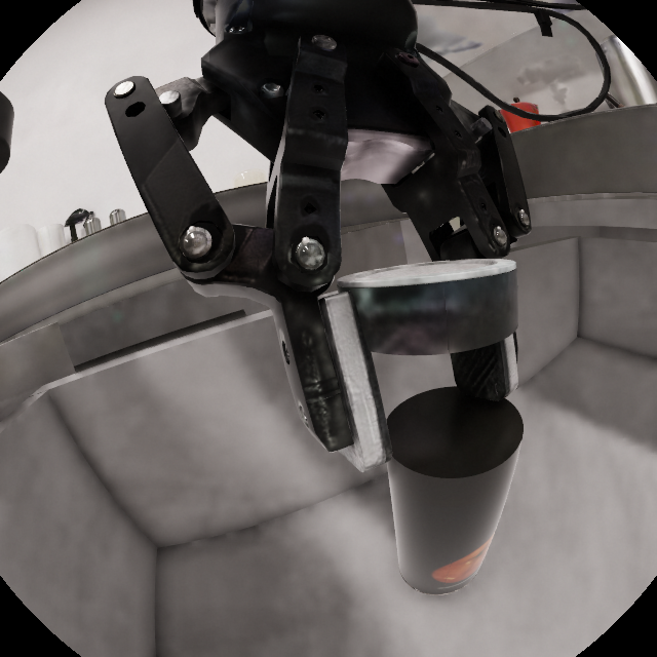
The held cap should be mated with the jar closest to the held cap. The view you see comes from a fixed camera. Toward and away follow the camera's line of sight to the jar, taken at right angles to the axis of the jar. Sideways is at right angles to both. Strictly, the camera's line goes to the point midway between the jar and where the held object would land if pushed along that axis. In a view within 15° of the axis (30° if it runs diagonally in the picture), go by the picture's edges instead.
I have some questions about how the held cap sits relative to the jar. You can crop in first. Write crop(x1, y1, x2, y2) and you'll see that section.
crop(220, 140, 620, 540)
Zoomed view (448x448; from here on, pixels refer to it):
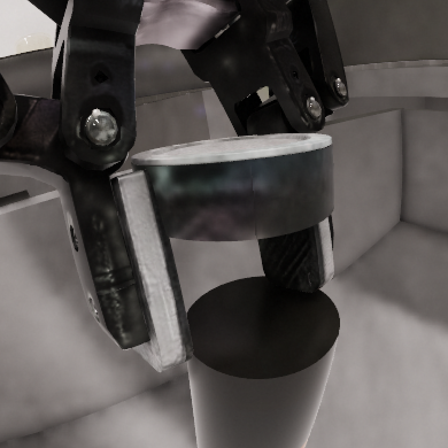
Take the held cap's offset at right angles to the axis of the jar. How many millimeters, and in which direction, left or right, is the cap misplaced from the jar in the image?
4.6 mm, left
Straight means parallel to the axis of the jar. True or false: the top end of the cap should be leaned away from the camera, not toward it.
False
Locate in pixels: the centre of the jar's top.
(261, 317)
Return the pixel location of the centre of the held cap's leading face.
(236, 205)
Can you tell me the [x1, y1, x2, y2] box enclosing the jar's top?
[182, 276, 339, 378]
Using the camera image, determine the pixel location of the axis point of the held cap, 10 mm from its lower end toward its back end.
(232, 156)
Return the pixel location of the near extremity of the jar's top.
(261, 379)
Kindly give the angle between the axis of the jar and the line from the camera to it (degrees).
51
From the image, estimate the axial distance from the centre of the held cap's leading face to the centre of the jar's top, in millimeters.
30.3
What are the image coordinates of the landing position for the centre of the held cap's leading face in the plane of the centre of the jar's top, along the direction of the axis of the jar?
(243, 321)
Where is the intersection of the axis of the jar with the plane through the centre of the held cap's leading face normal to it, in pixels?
(258, 201)
